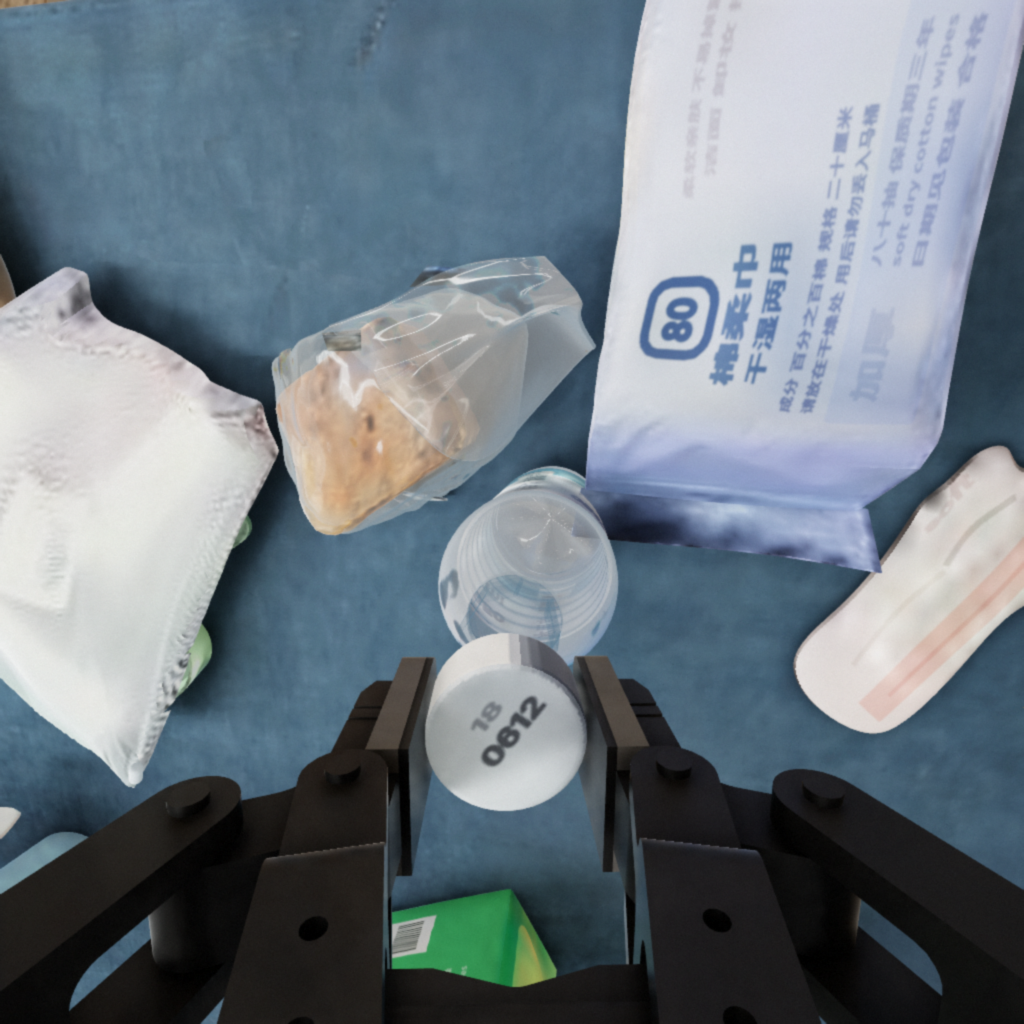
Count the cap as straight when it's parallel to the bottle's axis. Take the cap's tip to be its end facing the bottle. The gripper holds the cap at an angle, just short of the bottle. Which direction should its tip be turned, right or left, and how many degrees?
Right, 8.7 degrees

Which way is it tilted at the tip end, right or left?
left

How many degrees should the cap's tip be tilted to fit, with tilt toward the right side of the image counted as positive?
8.7°

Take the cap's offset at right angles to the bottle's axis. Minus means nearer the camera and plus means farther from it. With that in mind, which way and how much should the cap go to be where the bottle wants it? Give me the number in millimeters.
-3 mm

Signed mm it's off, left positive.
-4 mm
